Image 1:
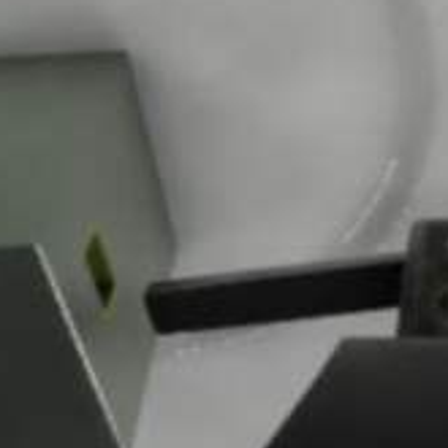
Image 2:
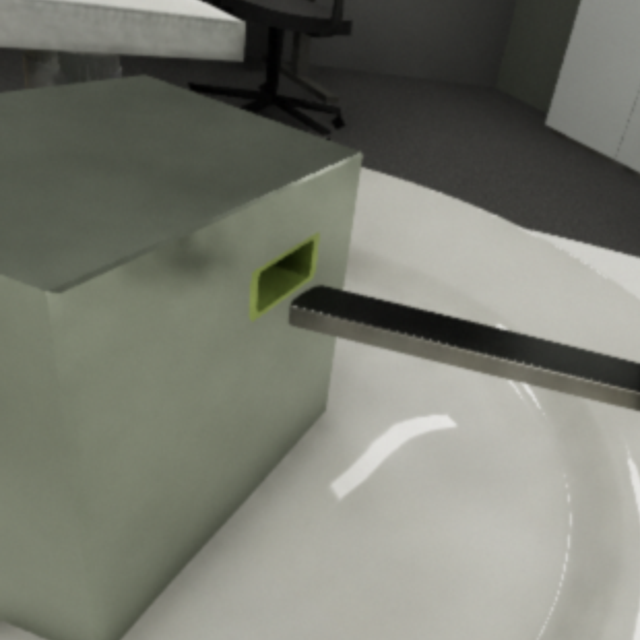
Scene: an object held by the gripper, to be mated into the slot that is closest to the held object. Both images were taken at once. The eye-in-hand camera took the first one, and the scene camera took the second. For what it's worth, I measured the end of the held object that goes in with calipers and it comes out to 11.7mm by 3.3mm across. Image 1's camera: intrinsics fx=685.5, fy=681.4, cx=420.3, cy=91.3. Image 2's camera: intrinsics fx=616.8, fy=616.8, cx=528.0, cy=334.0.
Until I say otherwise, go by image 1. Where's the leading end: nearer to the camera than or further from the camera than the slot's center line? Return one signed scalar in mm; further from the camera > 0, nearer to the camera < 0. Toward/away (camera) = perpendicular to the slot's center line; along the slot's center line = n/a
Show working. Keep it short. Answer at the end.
Image 1: leading end at (150, 309), slot at (100, 270)
Image 2: leading end at (301, 303), slot at (286, 274)
Let g be the gap along the axis, d the offset away from image 1's camera, and s the offset downward in image 1
s ≈ 8.2 mm
In image 1 it looks 9.1 mm out along the axis: 0.95 g + 0.32 d - 0.01 s = 9.1
In image 2 it looks 3.1 mm across the axis (down is positive): 0.97 d - 0.26 s = 3.1
Solving: g = 7.8 mm, d = 5.4 mm
Answer: 5.4

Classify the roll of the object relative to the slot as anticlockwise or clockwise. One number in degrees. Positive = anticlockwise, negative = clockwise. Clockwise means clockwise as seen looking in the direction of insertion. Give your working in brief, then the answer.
Across its leading end, its midline runs from (143, 287) to (158, 331)
Matched to the slot, that would run from (141, 291) to (159, 327)
So it's rolled about 10° clockwise
Answer: -10

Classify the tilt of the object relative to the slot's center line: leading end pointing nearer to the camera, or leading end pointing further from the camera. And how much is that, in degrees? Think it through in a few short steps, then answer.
If it were straight, the object would be seen about 75° from end-on
It's seen about 68° from end-on
Its rear end leans 75 - 68 = 7° nearer to the camera, so its leading end points further from the camera
Answer: 7 degrees further

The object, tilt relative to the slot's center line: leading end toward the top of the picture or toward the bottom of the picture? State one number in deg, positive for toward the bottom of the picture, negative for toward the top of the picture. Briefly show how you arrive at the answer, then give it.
Leading end at (150, 309)
30 mm back along its center line: (301, 291)
If it were straight, that would be at (304, 295)
The difference has a component of 4.7 px toward the top of the picture
At about 5.16 px/mm, that's 4.7 / 5.16 = 0.9 mm
Its rear end leans asin(0.9 / 30) = 2° that way, so its leading end points toward the bottom of the picture
Answer: 2
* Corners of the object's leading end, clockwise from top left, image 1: (145, 282), (160, 326), (156, 337), (140, 292)
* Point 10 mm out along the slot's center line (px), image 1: (154, 266)
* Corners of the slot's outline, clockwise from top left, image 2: (258, 273), (314, 238), (310, 276), (256, 314)
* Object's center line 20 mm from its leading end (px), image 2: (435, 336)
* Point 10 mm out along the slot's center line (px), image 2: (343, 296)
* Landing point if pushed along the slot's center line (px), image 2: (251, 284)
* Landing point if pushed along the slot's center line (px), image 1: (109, 313)
